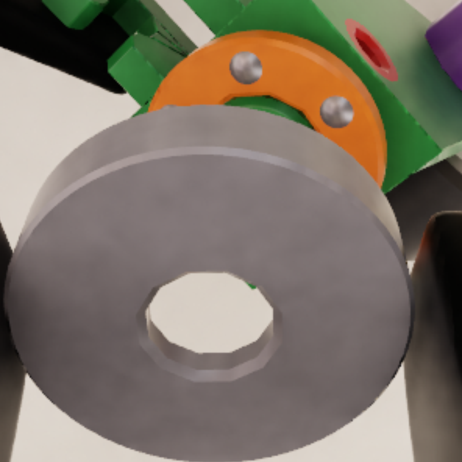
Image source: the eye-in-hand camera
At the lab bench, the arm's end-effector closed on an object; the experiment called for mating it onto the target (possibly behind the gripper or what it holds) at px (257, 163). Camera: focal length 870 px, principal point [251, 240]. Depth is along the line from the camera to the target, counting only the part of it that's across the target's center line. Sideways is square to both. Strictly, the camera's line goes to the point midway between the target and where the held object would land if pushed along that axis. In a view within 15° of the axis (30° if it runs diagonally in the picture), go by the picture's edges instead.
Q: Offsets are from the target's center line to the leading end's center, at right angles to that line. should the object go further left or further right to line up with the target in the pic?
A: further left
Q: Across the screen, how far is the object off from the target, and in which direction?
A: 2.7 mm to the right
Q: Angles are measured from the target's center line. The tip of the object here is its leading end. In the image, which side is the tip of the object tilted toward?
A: Left
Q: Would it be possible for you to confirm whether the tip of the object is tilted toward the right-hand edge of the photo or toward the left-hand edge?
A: It is tilted toward the left-hand edge.
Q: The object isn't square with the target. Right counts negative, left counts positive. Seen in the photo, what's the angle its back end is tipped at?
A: -15.7°
